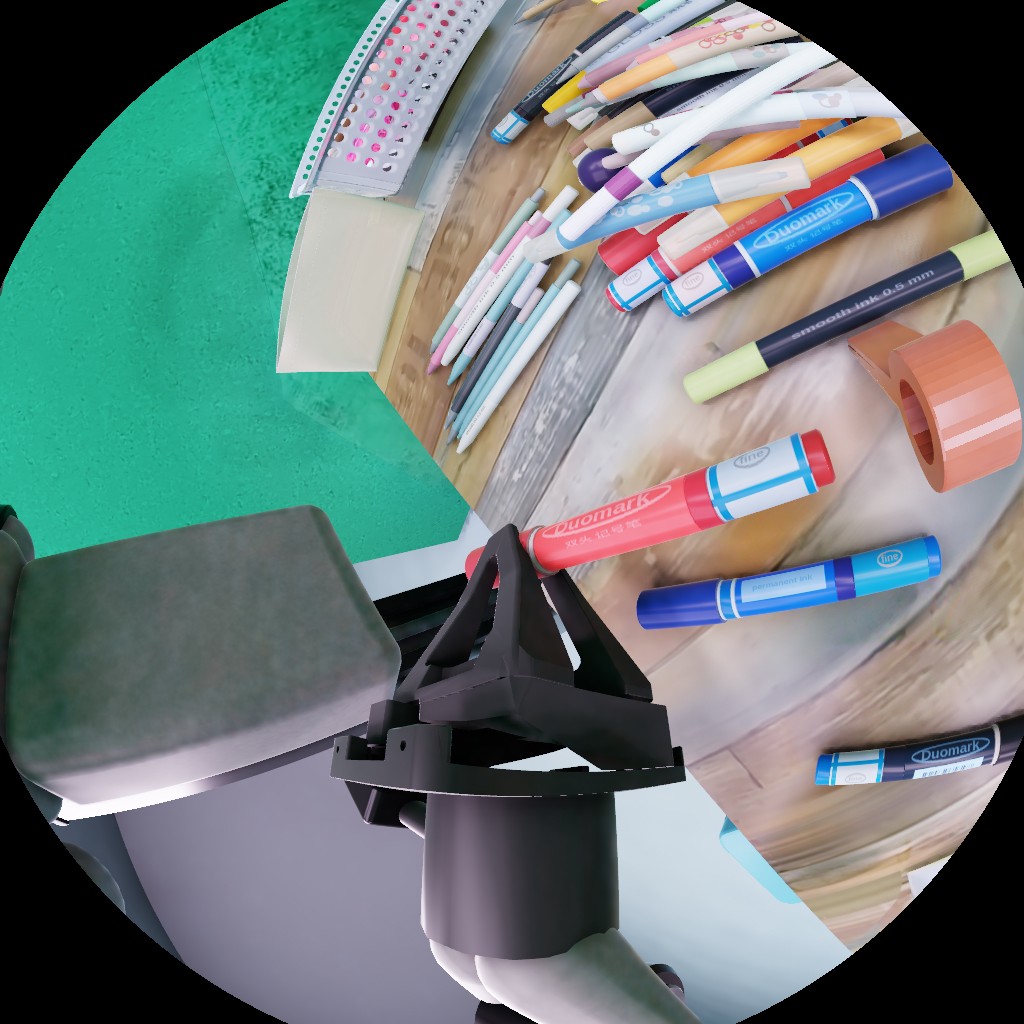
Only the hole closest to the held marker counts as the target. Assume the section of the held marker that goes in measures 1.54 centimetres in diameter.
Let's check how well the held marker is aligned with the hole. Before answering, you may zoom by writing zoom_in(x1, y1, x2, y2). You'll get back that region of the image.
zoom_in(604, 310, 1024, 730)
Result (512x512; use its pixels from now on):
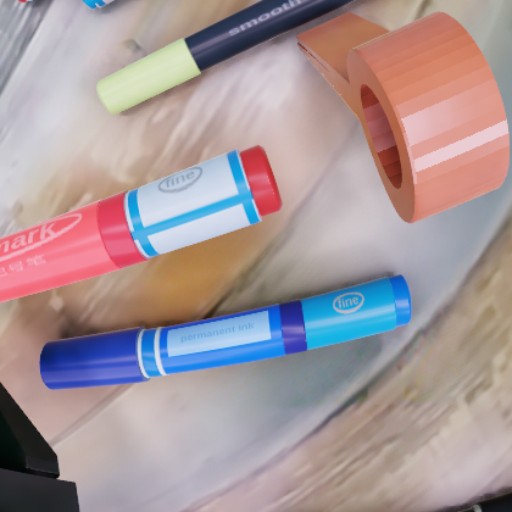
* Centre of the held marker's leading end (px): [273, 175]
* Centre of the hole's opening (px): [381, 136]
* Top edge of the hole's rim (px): [361, 84]
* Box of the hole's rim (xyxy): [360, 84, 401, 188]
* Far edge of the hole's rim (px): [372, 139]
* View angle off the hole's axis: 76 degrees
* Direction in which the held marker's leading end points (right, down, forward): [0.62, -0.28, -0.73]
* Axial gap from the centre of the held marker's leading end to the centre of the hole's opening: 25.1 mm
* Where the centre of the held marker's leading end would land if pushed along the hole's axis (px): [377, 135]
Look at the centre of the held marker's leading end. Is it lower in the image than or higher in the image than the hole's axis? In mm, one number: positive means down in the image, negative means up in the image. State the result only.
-0.5
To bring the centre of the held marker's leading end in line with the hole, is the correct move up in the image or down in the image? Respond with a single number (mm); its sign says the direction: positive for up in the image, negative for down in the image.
-0.5
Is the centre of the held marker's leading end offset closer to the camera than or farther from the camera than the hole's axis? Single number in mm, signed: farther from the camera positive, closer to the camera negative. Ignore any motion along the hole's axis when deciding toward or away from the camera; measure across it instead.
3.7
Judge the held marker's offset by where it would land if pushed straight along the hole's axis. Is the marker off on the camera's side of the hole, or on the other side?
the other side
